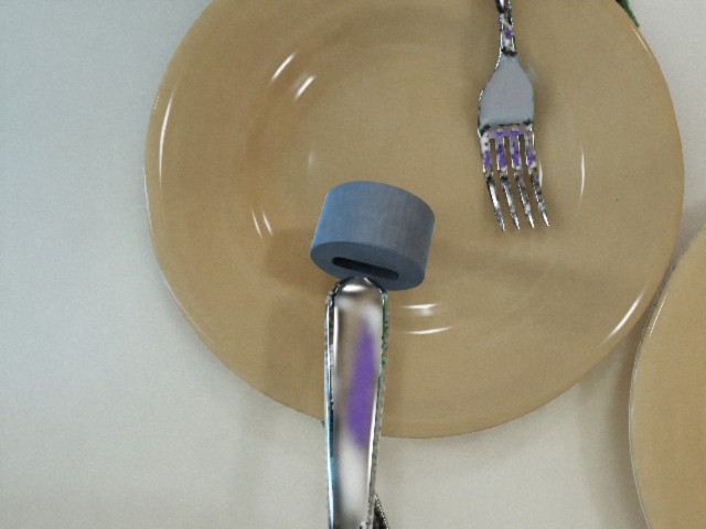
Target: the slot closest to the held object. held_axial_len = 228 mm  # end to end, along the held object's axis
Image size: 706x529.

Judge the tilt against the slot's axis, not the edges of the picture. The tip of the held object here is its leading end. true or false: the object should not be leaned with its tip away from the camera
false
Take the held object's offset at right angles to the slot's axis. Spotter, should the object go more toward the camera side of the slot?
No
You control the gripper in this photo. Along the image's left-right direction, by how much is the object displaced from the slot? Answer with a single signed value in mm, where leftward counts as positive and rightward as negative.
+1.3 mm
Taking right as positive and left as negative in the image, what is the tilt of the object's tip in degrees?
-11°
